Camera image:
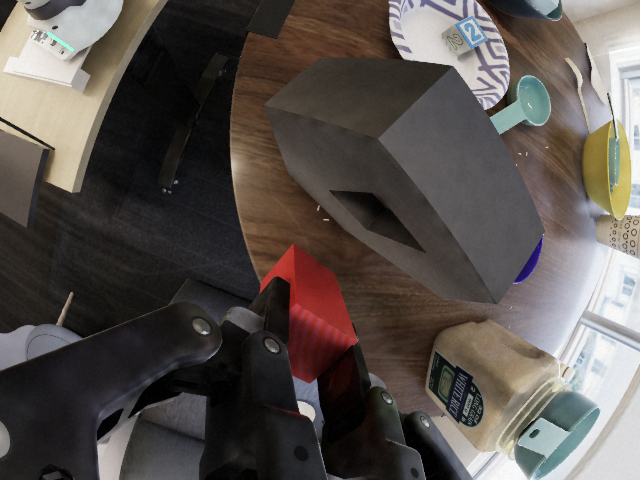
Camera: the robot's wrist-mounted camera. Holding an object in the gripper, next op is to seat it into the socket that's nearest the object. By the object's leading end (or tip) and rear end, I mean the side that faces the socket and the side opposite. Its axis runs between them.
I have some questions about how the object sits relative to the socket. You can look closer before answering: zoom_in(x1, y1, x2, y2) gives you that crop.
zoom_in(250, 200, 490, 440)
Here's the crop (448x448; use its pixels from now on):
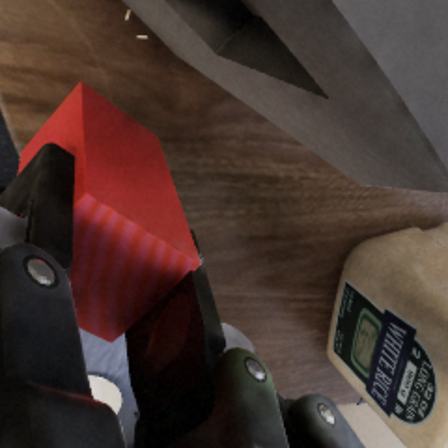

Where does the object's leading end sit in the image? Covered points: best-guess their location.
[132, 157]

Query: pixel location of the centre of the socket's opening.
[223, 29]

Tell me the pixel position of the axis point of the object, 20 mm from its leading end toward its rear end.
[80, 213]

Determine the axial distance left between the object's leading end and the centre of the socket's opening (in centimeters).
3.8 cm

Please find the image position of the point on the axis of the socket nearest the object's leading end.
[117, 143]

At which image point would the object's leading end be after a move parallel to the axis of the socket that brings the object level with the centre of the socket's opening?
[239, 42]

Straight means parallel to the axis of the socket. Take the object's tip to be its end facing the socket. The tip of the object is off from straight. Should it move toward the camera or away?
away

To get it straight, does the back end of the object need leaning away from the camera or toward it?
Toward the camera

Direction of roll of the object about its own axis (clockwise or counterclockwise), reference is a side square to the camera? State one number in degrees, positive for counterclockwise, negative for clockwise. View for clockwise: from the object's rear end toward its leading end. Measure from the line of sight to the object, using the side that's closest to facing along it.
-23

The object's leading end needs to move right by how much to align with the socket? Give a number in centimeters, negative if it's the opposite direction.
-0.5

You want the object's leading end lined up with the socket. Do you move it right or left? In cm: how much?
Left, 0.5 cm
